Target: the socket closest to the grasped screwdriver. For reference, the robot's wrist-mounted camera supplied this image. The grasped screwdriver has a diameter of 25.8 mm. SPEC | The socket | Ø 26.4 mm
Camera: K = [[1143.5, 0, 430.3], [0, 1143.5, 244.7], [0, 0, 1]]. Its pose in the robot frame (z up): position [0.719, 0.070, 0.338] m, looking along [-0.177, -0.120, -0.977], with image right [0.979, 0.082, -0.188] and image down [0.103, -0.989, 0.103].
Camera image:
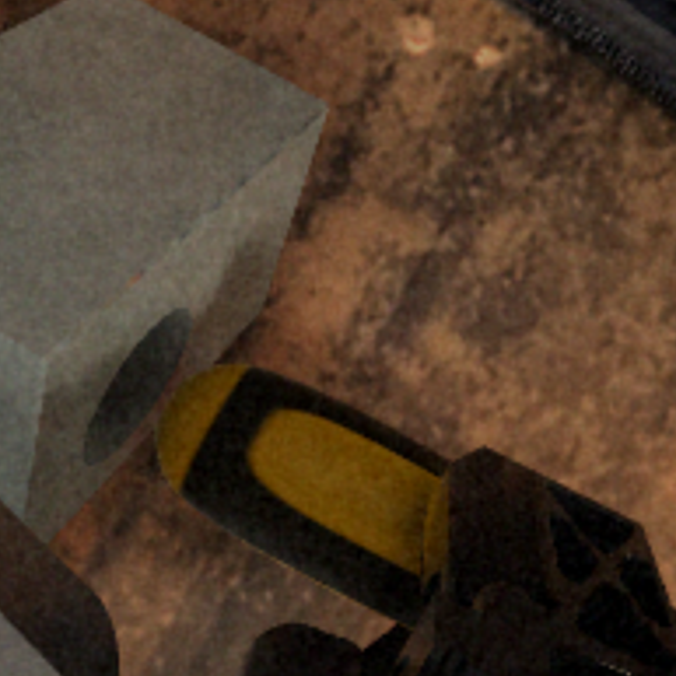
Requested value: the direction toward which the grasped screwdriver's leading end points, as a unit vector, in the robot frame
[-0.92, 0.39, 0.08]
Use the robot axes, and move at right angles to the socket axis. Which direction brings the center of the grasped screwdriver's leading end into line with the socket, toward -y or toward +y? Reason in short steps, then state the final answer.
Move toward the bottom of the picture ≈ 0.0 mm, along [-0.36, -0.84, 0.40]
Move away from the viewer ≈ -9.8 mm, along [-0.16, -0.37, -0.91]
y: 0.0 × -0.84 + -9.8 × -0.37 = 3.6 mm
So: +y
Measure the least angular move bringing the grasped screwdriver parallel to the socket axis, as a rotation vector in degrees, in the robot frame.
[-2, -4, 0]
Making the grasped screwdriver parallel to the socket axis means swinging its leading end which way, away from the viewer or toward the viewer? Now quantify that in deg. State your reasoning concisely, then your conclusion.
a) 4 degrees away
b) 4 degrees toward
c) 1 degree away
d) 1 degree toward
If it were straight, the grasped screwdriver would be seen about 76° from end-on
It's seen about 80° from end-on
Its tail end leans 80 - 76 = 4° away from the viewer, so its leading end points toward the viewer
So: a
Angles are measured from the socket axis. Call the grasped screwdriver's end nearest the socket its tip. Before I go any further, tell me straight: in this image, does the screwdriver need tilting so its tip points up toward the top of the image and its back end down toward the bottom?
Yes
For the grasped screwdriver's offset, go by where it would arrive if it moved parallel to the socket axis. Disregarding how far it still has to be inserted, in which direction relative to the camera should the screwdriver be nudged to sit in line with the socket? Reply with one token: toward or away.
toward
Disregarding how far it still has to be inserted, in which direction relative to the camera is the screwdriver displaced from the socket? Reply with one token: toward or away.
away
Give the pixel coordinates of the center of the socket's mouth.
[139, 386]
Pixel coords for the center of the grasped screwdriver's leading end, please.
[166, 402]
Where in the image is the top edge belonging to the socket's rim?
[188, 309]
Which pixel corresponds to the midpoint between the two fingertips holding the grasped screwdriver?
[470, 545]
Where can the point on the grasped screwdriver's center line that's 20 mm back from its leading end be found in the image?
[280, 463]
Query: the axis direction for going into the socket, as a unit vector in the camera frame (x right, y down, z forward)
[-0.87, -0.48, 0.12]
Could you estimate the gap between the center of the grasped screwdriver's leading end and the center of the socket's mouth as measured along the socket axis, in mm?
2.3
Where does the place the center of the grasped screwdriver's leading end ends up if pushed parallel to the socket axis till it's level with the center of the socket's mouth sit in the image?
[154, 394]
